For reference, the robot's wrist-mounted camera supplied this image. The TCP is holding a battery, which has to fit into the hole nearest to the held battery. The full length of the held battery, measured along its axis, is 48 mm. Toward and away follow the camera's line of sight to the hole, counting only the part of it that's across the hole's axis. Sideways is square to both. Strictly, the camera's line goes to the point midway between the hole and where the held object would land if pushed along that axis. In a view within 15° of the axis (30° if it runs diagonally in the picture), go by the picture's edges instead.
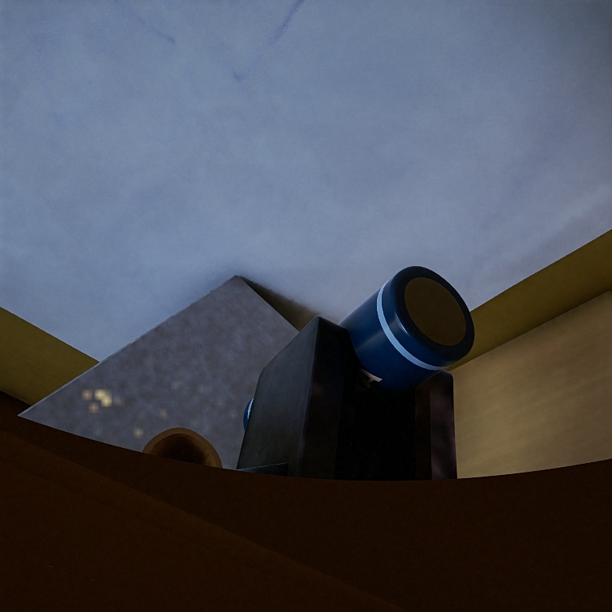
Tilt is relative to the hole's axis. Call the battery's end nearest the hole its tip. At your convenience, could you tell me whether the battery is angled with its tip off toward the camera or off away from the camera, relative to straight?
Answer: Away

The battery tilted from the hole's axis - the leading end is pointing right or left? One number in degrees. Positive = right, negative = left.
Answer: -6.3

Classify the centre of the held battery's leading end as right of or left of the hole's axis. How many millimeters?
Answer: Right, 9.5 mm

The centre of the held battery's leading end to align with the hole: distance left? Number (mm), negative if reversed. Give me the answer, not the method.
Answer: 9.5
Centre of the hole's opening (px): (182, 468)
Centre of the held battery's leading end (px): (273, 426)

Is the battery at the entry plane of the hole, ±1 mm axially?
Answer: No
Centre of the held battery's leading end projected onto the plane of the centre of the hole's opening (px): (215, 493)
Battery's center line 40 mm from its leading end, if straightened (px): (384, 299)
